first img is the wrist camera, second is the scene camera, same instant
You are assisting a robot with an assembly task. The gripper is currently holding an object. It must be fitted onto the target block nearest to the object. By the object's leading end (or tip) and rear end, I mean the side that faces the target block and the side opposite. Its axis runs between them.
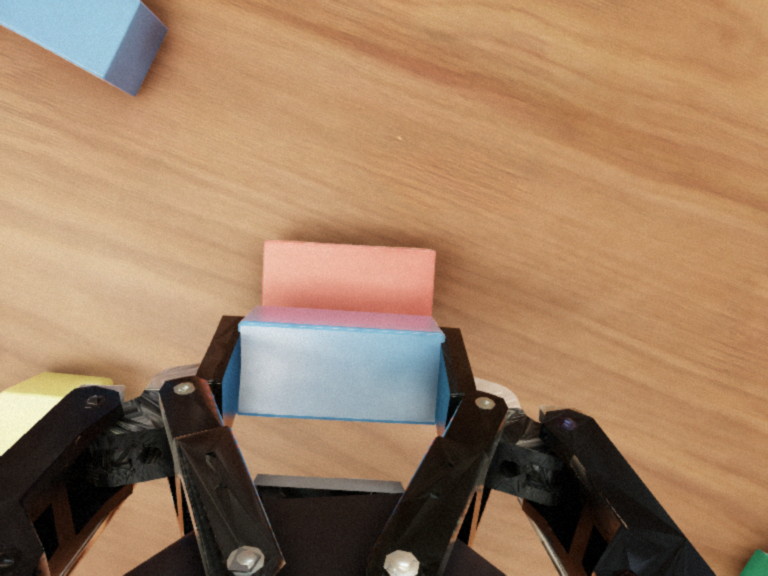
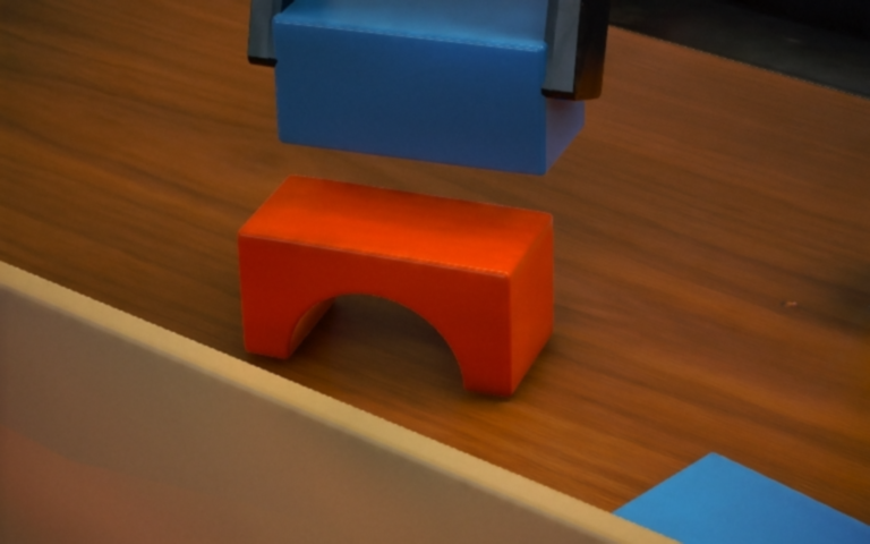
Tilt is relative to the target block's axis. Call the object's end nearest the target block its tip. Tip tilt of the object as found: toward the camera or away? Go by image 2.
As found, the tip is tilted 2.0° toward the camera.
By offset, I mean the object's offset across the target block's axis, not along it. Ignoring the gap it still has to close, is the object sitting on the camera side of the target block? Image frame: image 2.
No
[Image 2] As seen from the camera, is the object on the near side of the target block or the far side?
far
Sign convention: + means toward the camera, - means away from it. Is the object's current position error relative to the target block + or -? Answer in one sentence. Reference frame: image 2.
The error is -.
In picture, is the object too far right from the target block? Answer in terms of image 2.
Yes
